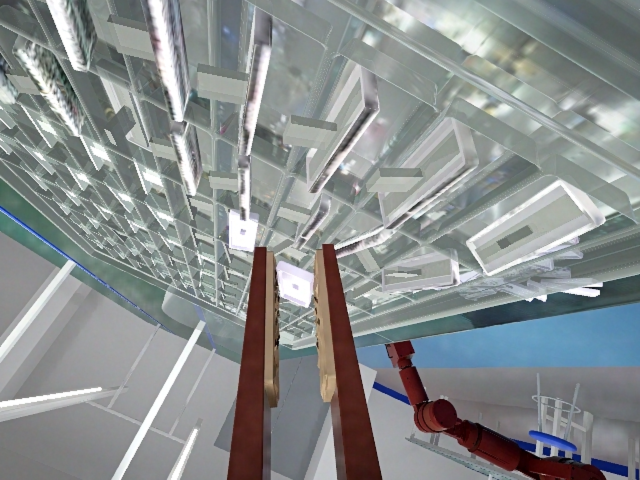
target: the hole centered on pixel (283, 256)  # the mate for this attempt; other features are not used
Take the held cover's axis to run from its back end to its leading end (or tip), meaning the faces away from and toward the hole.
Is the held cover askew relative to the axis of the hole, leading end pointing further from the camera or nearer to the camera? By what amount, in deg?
2 degrees nearer

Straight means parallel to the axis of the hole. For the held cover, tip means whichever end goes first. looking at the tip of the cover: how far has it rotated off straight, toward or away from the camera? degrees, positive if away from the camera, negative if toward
-2°

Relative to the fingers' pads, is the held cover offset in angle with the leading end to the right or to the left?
Right

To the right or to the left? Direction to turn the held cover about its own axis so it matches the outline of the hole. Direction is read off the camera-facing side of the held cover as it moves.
Right

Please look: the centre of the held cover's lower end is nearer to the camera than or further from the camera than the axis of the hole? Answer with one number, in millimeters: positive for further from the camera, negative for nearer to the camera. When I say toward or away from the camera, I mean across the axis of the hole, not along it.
-31.3
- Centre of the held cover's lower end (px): (297, 282)
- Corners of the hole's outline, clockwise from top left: (268, 229), (315, 253), (295, 276), (258, 258)
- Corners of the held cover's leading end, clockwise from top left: (279, 259), (315, 273), (311, 301), (283, 289)
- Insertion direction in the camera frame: [0.37, -0.83, 0.41]
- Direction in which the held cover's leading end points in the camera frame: [0.38, -0.84, 0.38]
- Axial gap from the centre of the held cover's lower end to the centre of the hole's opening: 18.0 mm
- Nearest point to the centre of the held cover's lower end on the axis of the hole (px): (266, 291)
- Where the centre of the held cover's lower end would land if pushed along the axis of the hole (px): (316, 240)
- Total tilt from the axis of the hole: 2 degrees
